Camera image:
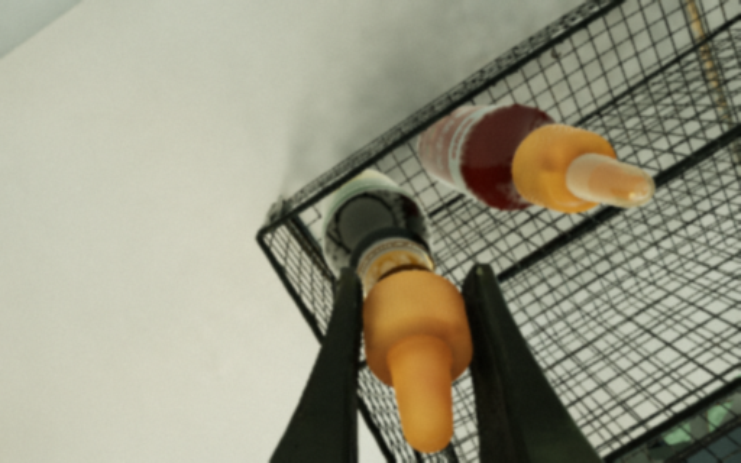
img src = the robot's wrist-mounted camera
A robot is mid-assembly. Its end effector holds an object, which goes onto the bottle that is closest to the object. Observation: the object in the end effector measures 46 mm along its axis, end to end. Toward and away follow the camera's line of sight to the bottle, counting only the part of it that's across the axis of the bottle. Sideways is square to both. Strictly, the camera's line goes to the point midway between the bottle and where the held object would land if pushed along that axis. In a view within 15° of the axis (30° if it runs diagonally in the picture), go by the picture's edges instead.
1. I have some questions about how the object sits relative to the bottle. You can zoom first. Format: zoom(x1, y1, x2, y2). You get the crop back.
zoom(220, 143, 540, 463)
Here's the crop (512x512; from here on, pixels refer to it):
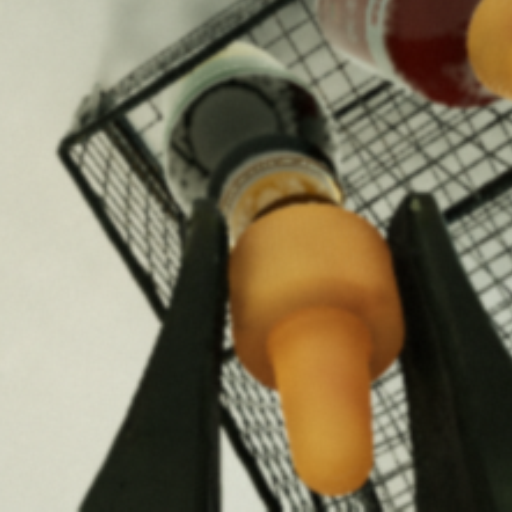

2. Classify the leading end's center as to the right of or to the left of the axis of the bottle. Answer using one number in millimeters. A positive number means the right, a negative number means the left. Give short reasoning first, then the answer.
Leading end at [309, 268], bottle at [300, 249]
Gap along the axis ≈ 9.6 mm
Pushed straight on, it lands at [298, 248]
Its miss has a component of 0.7 px to the left
Scale that way ≈ 4.71 px/mm
Offset = 0.7 / 4.71 = 0.1 mm
=> -0.1

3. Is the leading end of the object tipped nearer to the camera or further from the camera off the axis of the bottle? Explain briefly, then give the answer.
Leading end at [309, 268]
30 mm back along its center line: [323, 393]
If it were straight, that would be at [353, 356]
The difference has a component of 24.8 px further from the camera
At about 5.36 px/mm, that's 24.8 / 5.36 = 4.6 mm
Its back end leans asin(4.6 / 30) = 9° that way, so its leading end points nearer to the camera
=> Nearer

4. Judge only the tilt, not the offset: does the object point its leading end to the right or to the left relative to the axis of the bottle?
Right

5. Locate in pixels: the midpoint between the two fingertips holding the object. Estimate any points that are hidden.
[307, 214]

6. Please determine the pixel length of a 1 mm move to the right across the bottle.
4.7

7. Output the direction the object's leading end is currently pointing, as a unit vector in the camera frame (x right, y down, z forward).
[0.01, -0.49, 0.87]

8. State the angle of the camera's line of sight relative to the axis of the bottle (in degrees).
28°

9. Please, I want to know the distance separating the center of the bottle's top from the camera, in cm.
14.2 cm

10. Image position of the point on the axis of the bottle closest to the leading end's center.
[310, 270]
